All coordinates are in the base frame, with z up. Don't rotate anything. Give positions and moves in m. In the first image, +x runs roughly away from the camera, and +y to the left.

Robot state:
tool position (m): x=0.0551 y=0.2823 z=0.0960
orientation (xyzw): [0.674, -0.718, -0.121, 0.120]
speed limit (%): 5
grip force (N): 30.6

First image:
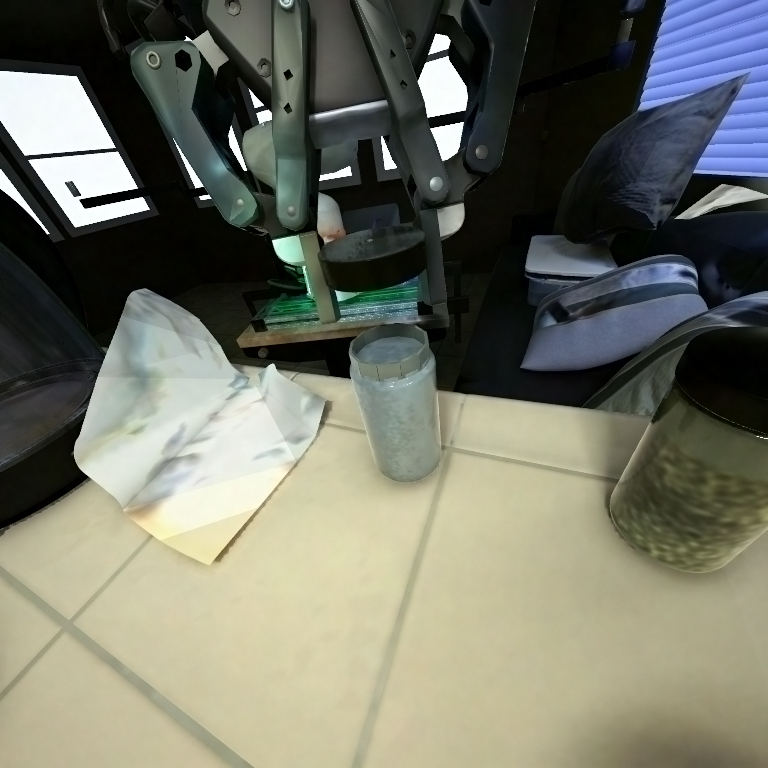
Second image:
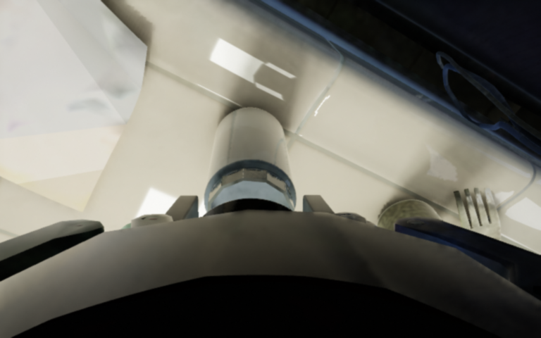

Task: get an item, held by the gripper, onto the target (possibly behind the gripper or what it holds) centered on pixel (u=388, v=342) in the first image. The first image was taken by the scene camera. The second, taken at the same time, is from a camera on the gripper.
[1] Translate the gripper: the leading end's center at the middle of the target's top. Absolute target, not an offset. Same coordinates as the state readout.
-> x=0.0480 y=0.2827 z=0.0646
